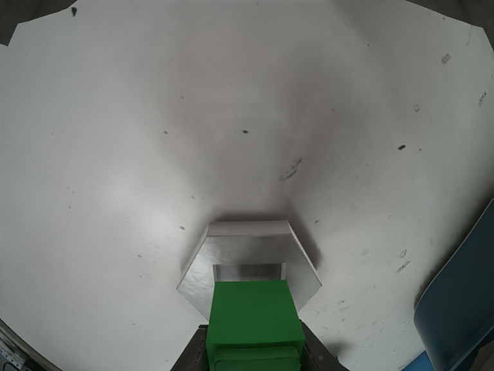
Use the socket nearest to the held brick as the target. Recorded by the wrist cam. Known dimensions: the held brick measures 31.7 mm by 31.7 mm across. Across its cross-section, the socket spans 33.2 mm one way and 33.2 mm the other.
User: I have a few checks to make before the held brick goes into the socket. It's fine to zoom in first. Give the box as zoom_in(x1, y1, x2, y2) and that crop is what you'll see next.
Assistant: zoom_in(140, 191, 320, 371)
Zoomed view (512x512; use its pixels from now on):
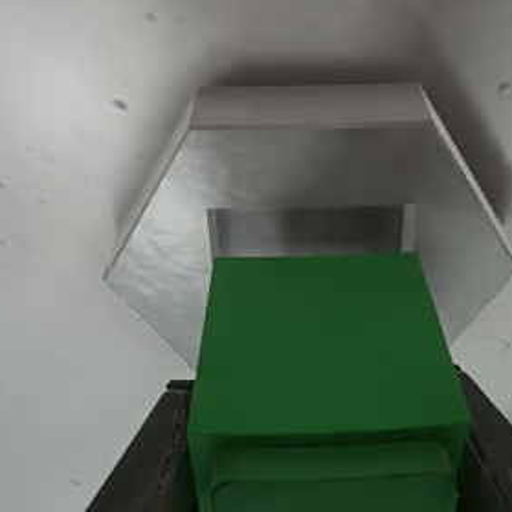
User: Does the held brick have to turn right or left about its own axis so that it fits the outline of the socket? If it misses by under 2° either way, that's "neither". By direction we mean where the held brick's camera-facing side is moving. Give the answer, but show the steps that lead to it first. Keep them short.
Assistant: Across its leading end, its midline runs from (220, 334) to (411, 328)
Matched to the socket, that would run from (220, 334) to (411, 328)
So it's rolled about 0°
So: neither
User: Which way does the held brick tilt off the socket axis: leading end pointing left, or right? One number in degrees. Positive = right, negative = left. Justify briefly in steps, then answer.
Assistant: Leading end at (316, 333)
30 mm back along its center line: (326, 467)
If it were straight, that would be at (323, 484)
The difference has a component of 3.1 px right
At about 7.6 px/mm, that's 3.1 / 7.6 = 0.4 mm
Its rear end leans asin(0.4 / 30) = 1° that way, so its leading end points left
So: -1
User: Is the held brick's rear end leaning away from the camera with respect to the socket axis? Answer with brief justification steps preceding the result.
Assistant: If it were straight, the held brick would be seen about 46° from end-on
It's seen about 39° from end-on
Its rear end leans 46 - 39 = 7° toward the camera, so its leading end points away from the camera
So: no
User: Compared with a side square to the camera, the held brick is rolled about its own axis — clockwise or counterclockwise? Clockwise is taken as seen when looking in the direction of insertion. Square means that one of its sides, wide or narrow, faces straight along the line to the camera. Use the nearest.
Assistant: clockwise
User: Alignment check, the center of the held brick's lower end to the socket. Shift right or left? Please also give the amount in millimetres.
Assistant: left, 0.3 mm
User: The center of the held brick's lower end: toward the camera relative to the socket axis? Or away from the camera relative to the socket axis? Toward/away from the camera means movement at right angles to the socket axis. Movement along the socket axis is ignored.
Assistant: away
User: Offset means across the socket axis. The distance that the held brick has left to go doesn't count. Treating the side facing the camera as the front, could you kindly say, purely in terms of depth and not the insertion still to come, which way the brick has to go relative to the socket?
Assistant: Toward the front
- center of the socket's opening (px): (312, 284)
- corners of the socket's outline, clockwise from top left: (206, 208), (416, 203), (403, 345), (222, 349)
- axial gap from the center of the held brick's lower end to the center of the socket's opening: 7.4 mm
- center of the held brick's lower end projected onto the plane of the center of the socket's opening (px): (314, 303)
